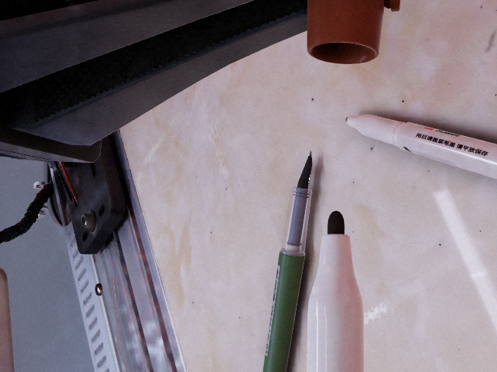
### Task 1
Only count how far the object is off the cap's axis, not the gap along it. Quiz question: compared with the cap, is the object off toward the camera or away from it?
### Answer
Toward it
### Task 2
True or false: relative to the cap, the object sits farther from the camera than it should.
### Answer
False
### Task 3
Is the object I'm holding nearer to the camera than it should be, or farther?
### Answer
It's nearer than it should be.
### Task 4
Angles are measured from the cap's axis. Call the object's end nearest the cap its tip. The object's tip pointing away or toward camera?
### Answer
away
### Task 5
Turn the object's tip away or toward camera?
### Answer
toward
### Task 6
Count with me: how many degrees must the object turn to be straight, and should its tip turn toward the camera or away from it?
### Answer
2 degrees, toward the camera.
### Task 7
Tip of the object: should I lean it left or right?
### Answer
Right.
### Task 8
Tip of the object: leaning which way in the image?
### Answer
Left
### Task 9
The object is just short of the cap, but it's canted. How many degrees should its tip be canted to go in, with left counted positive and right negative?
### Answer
-3°
